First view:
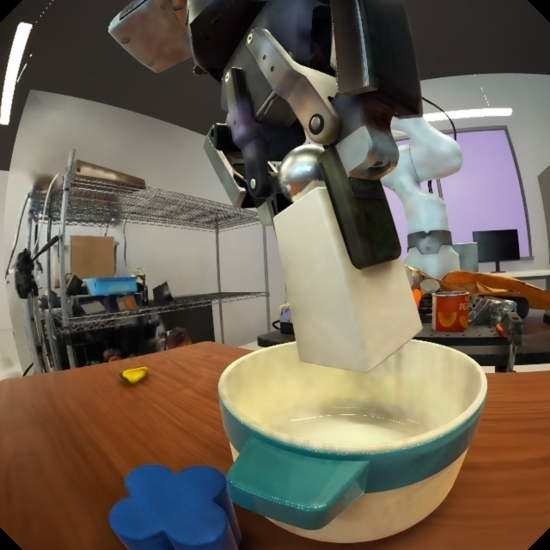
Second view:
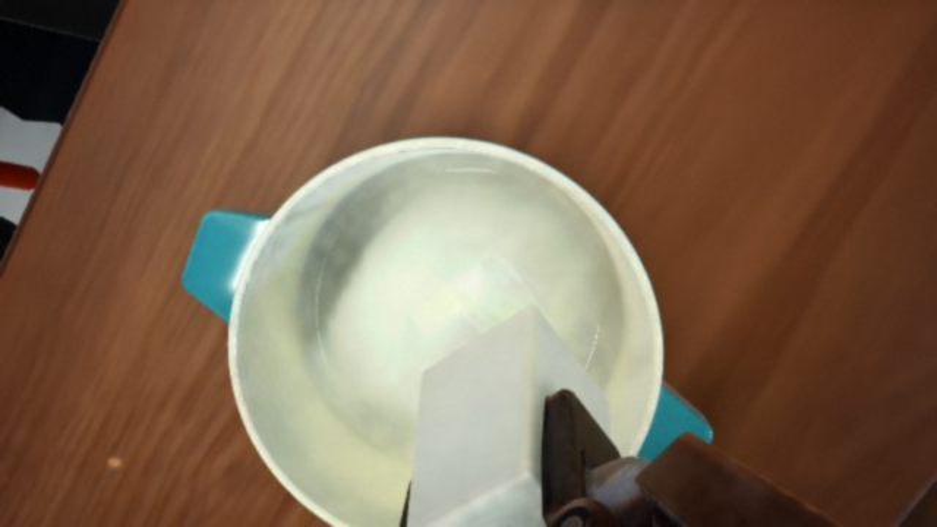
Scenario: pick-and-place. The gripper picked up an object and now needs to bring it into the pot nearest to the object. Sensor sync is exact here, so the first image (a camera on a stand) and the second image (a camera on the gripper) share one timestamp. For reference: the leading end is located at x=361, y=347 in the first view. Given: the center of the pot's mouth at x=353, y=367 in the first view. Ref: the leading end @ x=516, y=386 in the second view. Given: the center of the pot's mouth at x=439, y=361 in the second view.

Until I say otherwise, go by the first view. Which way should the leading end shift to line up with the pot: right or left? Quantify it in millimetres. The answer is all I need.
3.6 mm left
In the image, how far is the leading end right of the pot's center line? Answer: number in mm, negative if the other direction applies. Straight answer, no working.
+3.6
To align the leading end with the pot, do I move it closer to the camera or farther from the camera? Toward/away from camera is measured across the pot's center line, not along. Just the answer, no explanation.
farther
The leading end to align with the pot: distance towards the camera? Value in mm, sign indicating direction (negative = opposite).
-21.8
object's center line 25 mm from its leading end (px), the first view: x=346, y=284
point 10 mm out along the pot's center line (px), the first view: x=353, y=347
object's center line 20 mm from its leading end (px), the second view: x=514, y=434
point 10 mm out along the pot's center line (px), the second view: x=434, y=372
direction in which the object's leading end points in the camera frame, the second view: [0.07, -0.39, 0.92]
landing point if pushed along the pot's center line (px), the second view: x=517, y=367
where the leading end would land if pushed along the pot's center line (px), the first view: x=360, y=386
